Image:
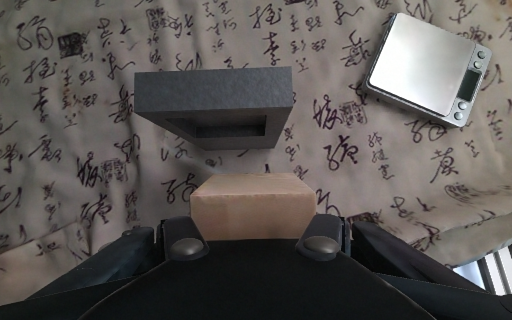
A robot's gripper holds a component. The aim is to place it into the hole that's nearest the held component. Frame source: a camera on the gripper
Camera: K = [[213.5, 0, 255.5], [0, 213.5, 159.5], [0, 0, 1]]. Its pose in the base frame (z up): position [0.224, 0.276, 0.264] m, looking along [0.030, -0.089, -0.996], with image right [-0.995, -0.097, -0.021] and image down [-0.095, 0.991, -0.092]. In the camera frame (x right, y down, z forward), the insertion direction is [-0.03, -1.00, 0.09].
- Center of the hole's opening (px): (223, 128)
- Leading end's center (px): (252, 181)
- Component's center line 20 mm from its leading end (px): (253, 213)
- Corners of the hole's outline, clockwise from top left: (163, 118), (266, 114), (264, 135), (194, 138)
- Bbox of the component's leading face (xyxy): [188, 172, 316, 195]
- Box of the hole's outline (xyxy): [163, 114, 266, 138]
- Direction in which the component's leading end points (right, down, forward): [-0.02, -0.99, -0.10]
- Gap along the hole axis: 38.7 mm
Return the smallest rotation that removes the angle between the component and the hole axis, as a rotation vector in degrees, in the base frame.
[11, 1, 1]
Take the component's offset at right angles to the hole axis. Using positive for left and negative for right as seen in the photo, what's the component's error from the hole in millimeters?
-18.4 mm
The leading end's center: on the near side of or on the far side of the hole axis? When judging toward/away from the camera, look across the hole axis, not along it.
Near side
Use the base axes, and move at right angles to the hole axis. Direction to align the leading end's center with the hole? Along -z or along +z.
-z
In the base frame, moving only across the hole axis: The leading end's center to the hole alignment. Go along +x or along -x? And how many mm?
20.9 mm +x
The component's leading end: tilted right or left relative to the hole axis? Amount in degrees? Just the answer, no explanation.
0°
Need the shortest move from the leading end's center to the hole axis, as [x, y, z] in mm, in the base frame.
[20.9, 2.7, -23.9]
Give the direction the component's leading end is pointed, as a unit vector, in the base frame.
[0.11, -0.98, 0.19]
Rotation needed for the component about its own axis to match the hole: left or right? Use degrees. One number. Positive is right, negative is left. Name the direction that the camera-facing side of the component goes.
-2
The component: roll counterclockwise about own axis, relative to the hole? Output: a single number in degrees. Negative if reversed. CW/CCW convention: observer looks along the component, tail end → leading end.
-2
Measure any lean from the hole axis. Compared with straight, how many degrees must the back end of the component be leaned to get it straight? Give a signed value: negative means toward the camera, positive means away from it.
-11°
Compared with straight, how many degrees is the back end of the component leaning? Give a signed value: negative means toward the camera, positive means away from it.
+11°
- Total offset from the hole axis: 31.8 mm
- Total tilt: 11°
